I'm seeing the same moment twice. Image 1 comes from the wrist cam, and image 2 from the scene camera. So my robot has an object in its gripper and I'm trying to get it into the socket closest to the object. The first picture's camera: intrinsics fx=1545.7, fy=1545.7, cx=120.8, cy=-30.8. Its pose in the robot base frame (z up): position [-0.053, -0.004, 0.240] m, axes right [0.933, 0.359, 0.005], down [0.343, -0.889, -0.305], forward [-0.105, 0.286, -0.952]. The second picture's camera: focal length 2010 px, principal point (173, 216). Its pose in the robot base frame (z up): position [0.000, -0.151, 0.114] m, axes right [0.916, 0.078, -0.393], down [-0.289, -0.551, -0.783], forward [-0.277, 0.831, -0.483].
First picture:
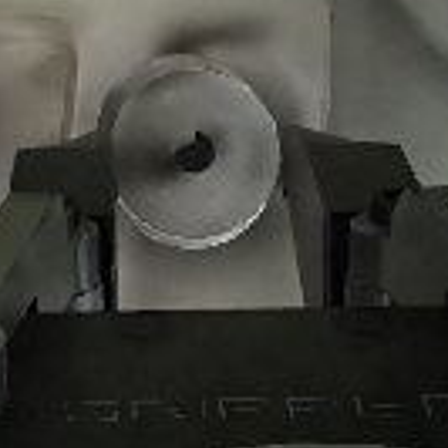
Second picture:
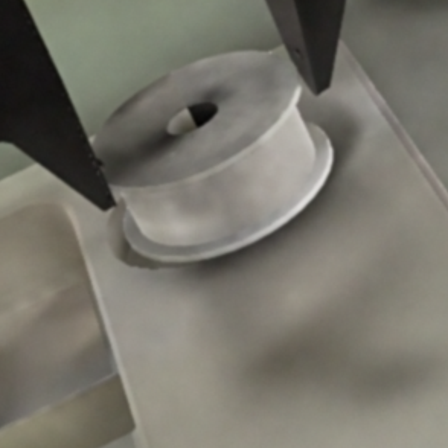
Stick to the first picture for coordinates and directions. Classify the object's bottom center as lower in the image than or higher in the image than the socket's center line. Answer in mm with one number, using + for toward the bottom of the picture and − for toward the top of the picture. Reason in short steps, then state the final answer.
Bottom at (191, 165), socket at (180, 138)
Gap along the axis ≈ 1.8 mm
Pushed straight in, it lands at (190, 167)
Its miss has a component of 28.6 px toward the bottom of the picture
Scale that way ≈ 6.32 px/mm
Offset = 28.6 / 6.32 = 4.5 mm
Final answer: 4.5

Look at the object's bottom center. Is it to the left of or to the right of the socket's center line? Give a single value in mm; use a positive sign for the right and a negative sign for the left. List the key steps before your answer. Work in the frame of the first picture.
Bottom at (191, 165), socket at (180, 138)
Gap along the axis ≈ 1.8 mm
Pushed straight in, it lands at (190, 167)
Its miss has a component of 9.4 px to the right
Scale that way ≈ 6.4 px/mm
Offset = 9.4 / 6.4 = 1.5 mm
Final answer: 1.5
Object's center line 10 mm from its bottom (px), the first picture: (193, 153)
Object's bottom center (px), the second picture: (228, 191)
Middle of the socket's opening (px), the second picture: (212, 194)
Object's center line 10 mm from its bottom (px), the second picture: (194, 121)
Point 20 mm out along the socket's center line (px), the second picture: (143, 52)
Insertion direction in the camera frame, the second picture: [0.39, 0.78, 0.48]
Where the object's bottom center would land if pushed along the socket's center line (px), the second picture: (234, 203)

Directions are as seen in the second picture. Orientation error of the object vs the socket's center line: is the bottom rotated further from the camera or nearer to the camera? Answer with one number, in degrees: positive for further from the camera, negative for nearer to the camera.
0

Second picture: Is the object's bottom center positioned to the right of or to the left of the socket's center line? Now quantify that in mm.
Right, 1.8 mm

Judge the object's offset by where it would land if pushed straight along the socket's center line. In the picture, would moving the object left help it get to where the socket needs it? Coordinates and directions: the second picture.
Yes
